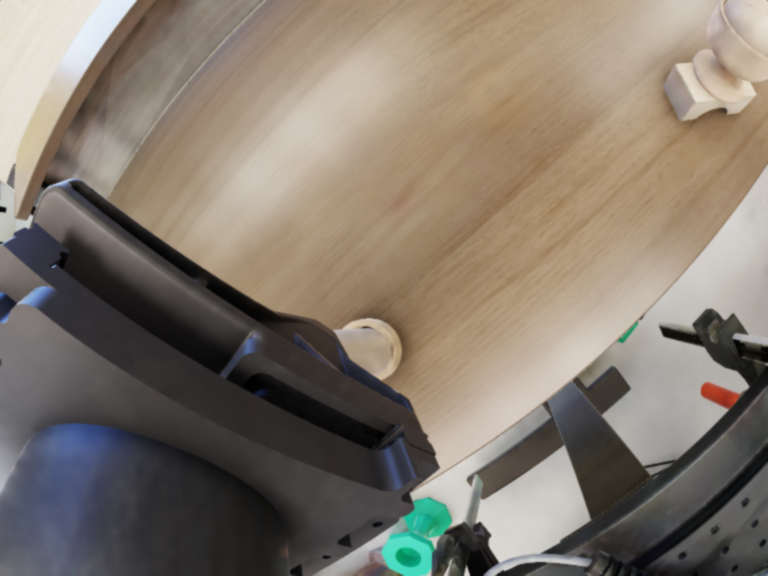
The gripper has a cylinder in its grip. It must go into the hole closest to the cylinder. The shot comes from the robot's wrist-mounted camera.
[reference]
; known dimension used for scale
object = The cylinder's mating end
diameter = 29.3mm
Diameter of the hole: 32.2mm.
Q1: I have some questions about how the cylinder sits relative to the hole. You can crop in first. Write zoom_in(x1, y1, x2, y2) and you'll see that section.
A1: zoom_in(300, 300, 420, 420)
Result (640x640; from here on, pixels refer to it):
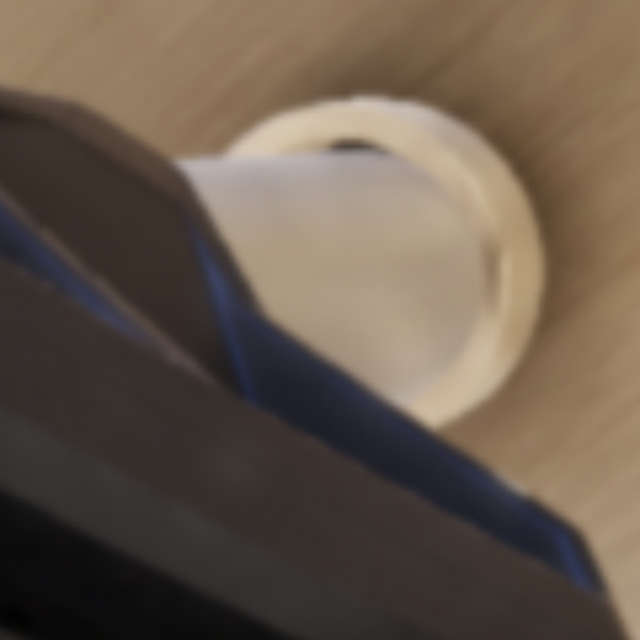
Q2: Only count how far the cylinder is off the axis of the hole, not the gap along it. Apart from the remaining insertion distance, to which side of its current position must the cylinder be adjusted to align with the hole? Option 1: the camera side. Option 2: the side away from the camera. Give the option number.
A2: 2
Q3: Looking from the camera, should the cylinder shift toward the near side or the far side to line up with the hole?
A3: Far side
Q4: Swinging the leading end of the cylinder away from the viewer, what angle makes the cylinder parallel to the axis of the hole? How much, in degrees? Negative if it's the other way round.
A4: -1
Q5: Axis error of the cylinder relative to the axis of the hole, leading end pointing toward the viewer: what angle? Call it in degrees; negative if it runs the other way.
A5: -1
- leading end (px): [364, 278]
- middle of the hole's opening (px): [337, 279]
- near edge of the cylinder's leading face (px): [481, 244]
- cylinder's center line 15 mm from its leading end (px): [313, 290]
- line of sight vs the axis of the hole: 24°
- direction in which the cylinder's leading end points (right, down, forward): [0.33, 0.08, 0.94]
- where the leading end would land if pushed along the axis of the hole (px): [366, 277]
